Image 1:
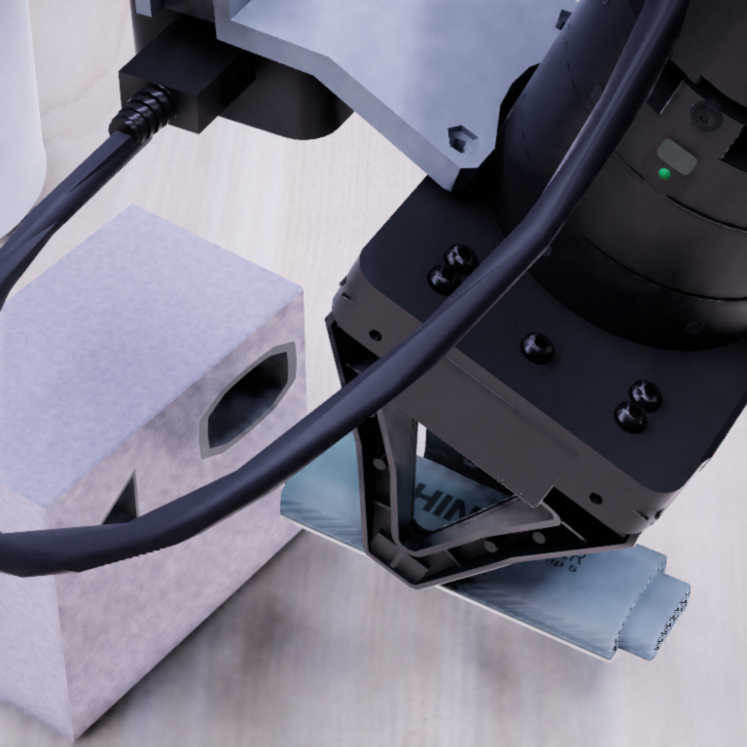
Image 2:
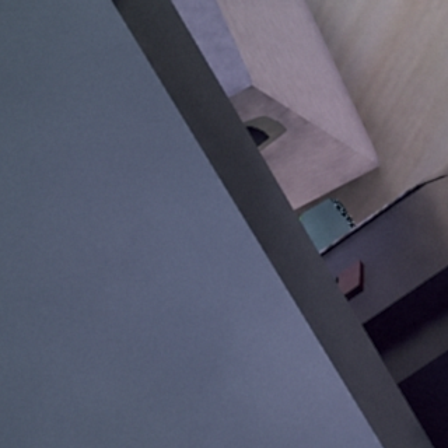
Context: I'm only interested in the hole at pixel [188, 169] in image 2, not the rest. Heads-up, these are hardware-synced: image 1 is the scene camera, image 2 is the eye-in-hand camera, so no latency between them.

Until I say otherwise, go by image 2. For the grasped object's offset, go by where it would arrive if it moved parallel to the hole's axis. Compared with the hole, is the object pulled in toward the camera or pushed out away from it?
Pushed out

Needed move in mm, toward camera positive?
14 mm

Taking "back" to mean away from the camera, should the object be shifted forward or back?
forward

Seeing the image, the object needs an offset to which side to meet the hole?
The left

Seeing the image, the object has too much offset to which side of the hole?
The right

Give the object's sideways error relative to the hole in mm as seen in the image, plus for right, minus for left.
+8 mm

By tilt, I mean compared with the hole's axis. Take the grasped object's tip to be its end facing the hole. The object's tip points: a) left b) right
a

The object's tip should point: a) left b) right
b

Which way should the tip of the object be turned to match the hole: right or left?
Right
